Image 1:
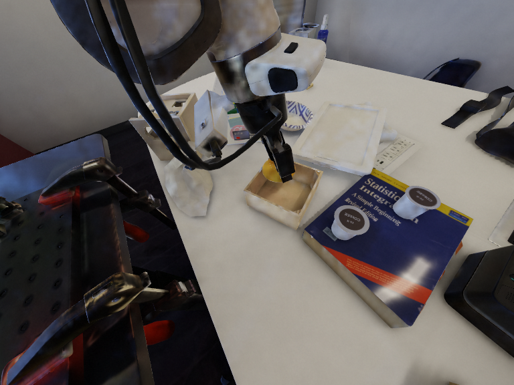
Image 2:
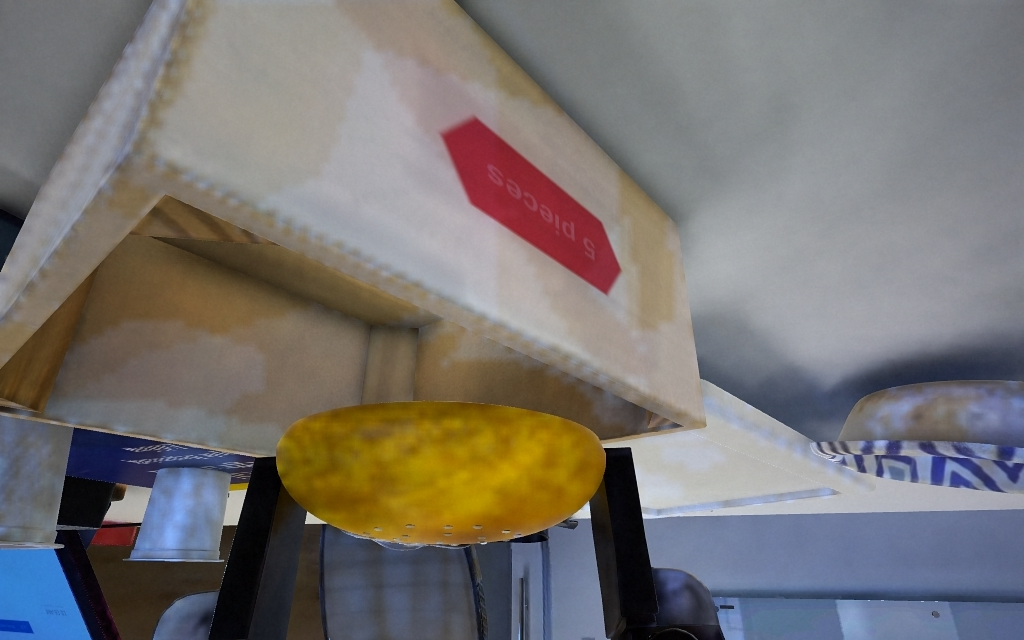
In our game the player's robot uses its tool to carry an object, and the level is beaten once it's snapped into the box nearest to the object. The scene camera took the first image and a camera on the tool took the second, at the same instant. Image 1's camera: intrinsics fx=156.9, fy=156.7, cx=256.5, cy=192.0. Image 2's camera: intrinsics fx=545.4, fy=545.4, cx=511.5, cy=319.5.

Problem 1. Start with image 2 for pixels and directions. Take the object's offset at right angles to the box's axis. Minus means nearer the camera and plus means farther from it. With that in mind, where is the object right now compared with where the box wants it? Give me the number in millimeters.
-8.0 mm
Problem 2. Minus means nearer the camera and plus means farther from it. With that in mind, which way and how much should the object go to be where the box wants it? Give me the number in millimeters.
+8.0 mm
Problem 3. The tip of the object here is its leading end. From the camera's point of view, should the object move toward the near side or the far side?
Toward the far side.
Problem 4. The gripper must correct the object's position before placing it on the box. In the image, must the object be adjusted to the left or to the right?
To the left
